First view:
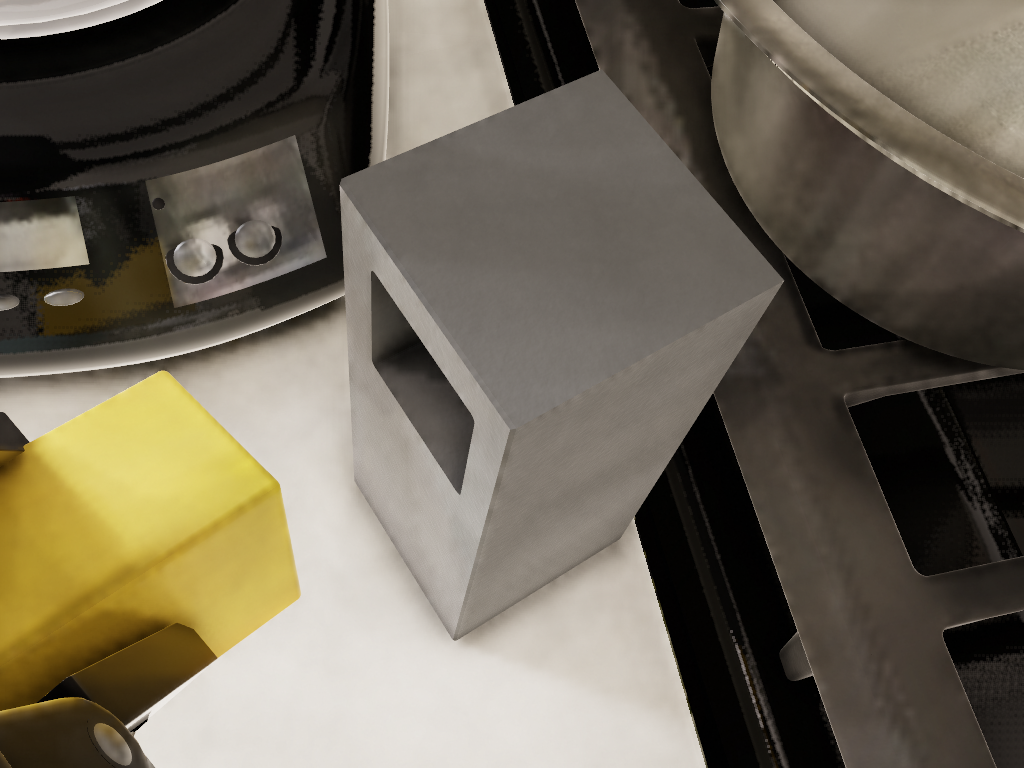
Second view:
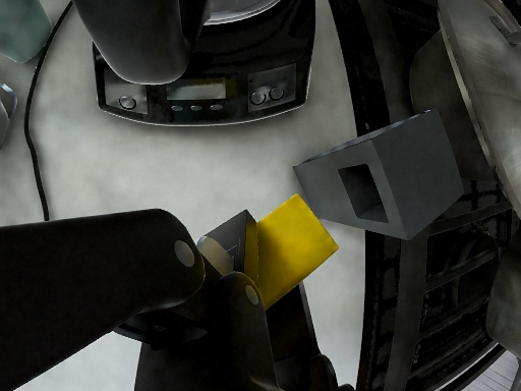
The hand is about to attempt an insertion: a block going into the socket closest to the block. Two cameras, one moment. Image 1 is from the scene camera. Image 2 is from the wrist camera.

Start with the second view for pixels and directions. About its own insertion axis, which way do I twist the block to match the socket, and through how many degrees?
Clockwise, through 13.9 degrees.
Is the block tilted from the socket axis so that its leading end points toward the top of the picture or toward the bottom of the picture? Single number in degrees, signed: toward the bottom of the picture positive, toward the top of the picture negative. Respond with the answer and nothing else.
-10.6
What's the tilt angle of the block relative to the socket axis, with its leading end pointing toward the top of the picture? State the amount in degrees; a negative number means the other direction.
10.6
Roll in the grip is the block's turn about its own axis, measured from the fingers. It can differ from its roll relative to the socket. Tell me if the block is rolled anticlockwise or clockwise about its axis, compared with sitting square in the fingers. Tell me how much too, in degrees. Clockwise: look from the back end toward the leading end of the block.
anticlockwise, 27.0°
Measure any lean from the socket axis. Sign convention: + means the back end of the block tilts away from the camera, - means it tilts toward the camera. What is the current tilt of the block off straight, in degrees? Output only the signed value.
-4.7
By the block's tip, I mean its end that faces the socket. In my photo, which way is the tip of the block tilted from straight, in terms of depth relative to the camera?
Away from the camera
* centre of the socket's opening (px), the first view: (417, 388)
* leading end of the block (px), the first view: (236, 484)
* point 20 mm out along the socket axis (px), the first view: (295, 451)
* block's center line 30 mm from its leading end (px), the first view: (29, 617)
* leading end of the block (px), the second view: (308, 225)
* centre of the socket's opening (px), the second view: (361, 194)
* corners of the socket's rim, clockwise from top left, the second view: (337, 169), (367, 163), (389, 223), (356, 217)
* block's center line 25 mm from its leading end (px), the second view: (262, 262)
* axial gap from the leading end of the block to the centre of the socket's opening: 29.1 mm
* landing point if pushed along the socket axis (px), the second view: (362, 195)
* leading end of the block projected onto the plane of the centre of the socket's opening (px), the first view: (419, 390)
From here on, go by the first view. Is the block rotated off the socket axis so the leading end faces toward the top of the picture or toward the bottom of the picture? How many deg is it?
up, 5.3°
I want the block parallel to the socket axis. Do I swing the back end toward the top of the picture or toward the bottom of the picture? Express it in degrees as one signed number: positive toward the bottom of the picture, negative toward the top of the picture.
-5.3
